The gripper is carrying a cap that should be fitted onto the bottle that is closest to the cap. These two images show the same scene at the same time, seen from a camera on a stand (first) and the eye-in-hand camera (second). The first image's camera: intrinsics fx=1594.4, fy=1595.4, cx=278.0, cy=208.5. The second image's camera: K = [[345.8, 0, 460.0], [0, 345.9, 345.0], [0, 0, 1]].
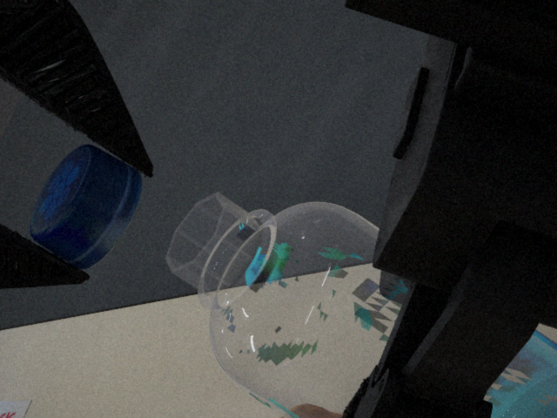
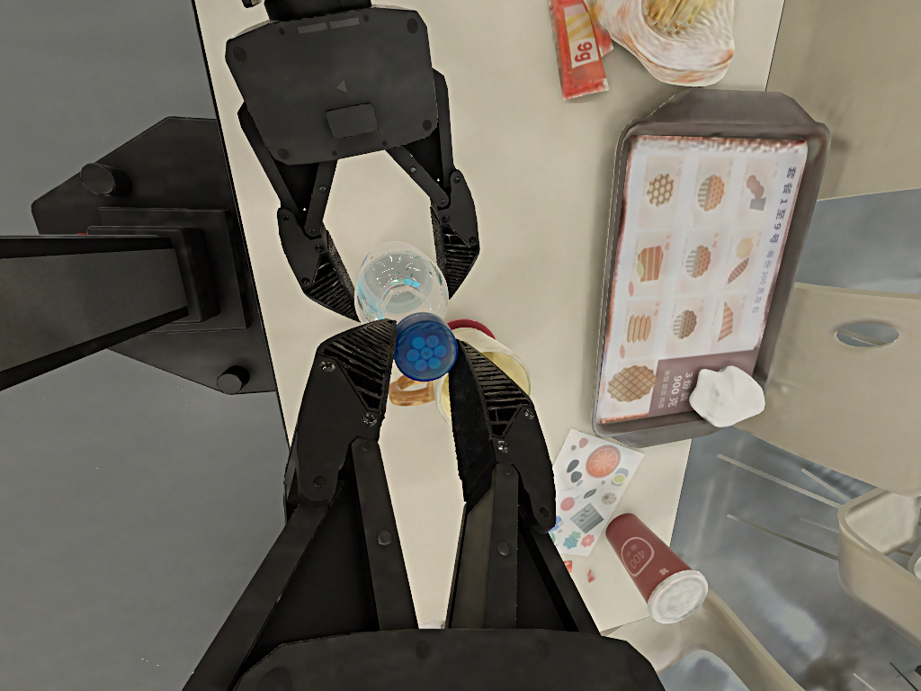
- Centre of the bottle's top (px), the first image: (195, 232)
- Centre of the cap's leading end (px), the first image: (109, 219)
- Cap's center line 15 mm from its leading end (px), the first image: (63, 192)
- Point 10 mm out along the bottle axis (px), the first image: (167, 213)
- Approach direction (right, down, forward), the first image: [0.74, 0.52, 0.43]
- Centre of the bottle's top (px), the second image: (405, 311)
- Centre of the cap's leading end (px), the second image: (422, 341)
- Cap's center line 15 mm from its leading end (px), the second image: (426, 352)
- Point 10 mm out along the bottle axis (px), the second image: (406, 315)
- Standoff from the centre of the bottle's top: 19.8 mm
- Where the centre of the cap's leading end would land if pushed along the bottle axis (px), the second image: (418, 331)
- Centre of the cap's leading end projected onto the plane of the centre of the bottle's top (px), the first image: (164, 256)
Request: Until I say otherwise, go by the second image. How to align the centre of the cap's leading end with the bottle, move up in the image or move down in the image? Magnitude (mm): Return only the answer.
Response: Up, 11.5 mm
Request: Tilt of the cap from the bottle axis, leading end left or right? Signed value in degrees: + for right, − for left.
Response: -2
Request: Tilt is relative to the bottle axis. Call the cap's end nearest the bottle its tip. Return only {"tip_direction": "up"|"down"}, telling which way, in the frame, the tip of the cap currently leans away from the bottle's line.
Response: {"tip_direction": "up"}
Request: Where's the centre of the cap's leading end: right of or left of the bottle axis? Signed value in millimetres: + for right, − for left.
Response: 6.5
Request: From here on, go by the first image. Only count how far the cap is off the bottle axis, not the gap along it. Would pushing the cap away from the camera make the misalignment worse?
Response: Yes
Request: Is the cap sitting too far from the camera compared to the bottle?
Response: Yes
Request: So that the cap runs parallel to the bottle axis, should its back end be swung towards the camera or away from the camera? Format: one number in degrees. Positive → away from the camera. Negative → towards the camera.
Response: -1
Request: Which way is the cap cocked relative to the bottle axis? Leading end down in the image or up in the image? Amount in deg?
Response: Up, 2°
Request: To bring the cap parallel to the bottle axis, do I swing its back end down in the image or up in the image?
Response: Up
